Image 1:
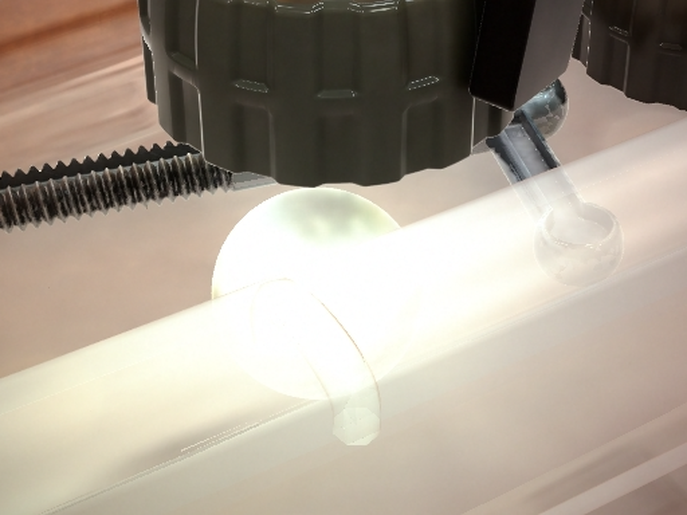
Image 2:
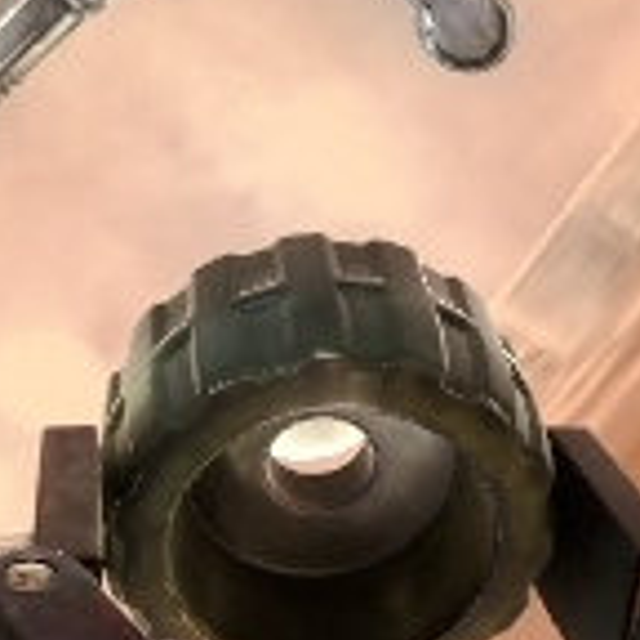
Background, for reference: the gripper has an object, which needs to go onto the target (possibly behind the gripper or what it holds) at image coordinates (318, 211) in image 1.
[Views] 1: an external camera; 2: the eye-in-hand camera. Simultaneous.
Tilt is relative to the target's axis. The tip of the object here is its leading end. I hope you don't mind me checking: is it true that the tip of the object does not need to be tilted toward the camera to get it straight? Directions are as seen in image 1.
Yes

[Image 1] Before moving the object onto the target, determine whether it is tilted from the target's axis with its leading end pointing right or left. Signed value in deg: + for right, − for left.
1.0

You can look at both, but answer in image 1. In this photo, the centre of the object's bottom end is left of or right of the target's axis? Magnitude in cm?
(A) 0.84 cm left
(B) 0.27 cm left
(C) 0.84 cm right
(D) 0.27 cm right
D

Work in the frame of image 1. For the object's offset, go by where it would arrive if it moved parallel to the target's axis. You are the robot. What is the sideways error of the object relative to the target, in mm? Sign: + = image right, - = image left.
+2.7 mm

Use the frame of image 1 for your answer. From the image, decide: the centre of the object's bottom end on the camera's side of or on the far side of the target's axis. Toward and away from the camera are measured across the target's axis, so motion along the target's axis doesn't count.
Far side

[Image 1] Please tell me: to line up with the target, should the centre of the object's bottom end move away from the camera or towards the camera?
Towards
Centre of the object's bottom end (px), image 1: [335, 82]
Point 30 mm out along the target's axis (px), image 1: [317, 58]
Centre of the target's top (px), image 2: [311, 408]
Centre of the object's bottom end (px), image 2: [315, 426]
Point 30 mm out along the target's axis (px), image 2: [334, 524]
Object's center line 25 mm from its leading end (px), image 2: [329, 532]
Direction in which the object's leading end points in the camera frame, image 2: [0.10, -0.52, 0.85]
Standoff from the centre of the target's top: 1.94 cm
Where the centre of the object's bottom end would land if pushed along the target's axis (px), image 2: [301, 357]
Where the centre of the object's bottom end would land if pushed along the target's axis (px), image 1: [334, 177]

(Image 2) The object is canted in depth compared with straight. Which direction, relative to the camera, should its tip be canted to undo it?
Toward the camera

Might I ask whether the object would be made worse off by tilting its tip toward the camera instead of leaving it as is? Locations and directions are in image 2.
No
